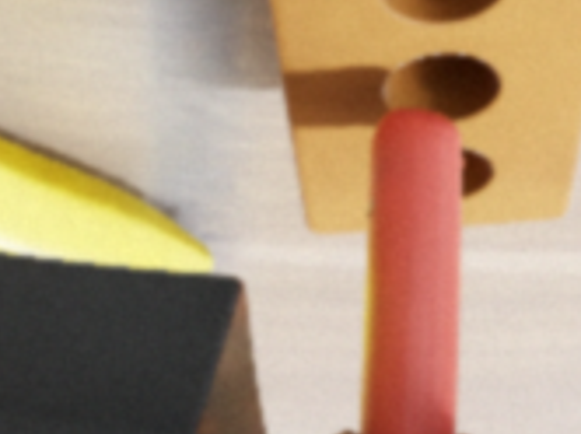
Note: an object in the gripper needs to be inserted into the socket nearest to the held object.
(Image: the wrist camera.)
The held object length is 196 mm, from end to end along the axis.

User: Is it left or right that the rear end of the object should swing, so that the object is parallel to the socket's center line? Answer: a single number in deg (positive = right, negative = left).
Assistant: 9
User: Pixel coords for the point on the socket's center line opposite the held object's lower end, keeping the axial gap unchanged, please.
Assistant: [444, 117]
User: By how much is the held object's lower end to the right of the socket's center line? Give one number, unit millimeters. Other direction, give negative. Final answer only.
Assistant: -5
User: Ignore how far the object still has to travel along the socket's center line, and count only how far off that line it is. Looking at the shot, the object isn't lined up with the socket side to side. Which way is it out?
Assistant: Left
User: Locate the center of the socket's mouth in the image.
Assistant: [441, 90]
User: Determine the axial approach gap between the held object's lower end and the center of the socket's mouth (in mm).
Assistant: 6 mm
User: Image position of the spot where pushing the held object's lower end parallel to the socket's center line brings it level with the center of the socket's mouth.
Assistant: [414, 92]
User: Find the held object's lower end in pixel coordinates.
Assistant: [416, 120]
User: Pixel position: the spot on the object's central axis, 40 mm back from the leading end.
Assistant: [390, 337]
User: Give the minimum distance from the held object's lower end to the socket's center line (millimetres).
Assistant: 5 mm
